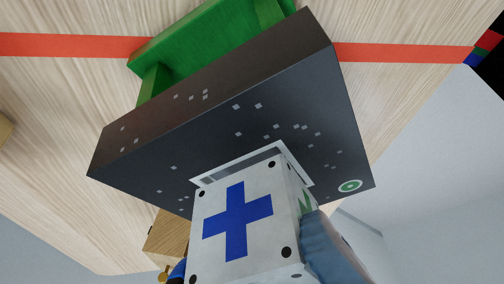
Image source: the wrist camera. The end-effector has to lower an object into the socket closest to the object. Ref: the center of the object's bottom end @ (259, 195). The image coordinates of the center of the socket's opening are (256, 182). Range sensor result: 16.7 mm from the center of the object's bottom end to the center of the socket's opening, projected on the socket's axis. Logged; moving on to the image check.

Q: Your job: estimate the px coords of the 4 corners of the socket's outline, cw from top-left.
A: (198, 180), (276, 146), (307, 184), (242, 208)
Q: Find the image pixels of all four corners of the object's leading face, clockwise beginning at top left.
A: (193, 188), (281, 150), (317, 201), (243, 227)
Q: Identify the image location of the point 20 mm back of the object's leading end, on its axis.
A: (263, 231)
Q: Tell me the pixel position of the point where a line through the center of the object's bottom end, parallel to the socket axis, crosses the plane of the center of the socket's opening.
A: (255, 168)
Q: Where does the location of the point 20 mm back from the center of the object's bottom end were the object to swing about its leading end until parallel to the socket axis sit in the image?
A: (265, 233)
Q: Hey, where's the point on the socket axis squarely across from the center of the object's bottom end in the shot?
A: (260, 207)
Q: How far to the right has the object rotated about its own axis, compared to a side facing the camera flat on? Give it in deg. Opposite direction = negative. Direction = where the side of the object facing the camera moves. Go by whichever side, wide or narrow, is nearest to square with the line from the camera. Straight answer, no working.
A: -25
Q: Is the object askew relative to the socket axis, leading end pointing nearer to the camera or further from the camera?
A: Further
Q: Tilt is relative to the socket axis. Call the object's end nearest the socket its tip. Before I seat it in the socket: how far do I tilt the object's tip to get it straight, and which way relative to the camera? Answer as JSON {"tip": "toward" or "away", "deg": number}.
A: {"tip": "toward", "deg": 8}
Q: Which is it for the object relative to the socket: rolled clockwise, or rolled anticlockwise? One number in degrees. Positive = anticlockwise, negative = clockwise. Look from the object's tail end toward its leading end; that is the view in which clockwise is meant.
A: 0
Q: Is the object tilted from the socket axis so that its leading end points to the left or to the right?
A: Right
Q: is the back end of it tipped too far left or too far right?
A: left
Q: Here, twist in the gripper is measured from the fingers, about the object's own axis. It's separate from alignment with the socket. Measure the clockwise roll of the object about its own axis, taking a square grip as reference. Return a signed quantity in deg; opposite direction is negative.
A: 1
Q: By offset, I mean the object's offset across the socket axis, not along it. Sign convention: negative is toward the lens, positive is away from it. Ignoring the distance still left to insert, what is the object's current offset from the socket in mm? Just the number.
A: -15
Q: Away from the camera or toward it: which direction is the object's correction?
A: Away from the camera.
